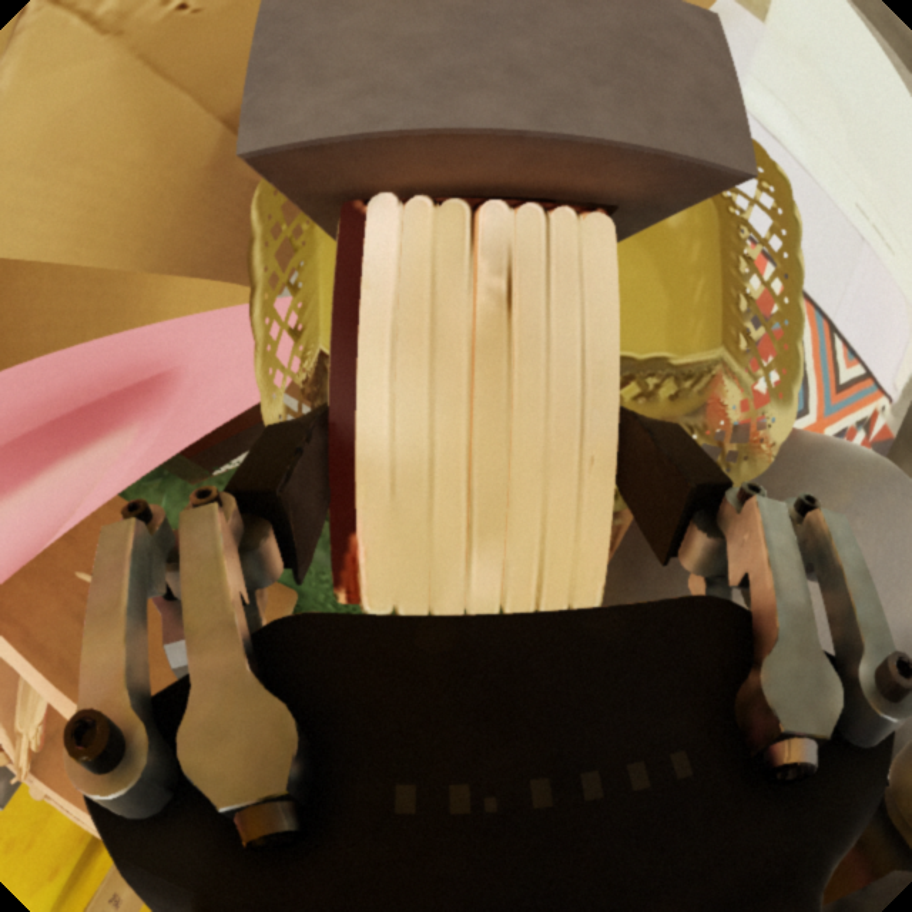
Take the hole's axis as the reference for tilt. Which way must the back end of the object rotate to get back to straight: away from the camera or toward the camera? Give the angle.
Away from the camera, 9.3°
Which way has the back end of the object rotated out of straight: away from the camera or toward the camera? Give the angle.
Toward the camera, 9.3°
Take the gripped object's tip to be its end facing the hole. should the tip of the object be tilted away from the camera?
no
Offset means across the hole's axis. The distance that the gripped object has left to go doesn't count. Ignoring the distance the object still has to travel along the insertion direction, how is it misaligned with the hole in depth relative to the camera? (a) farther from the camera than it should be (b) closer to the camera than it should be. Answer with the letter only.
b
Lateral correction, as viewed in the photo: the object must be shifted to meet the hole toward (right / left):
Right
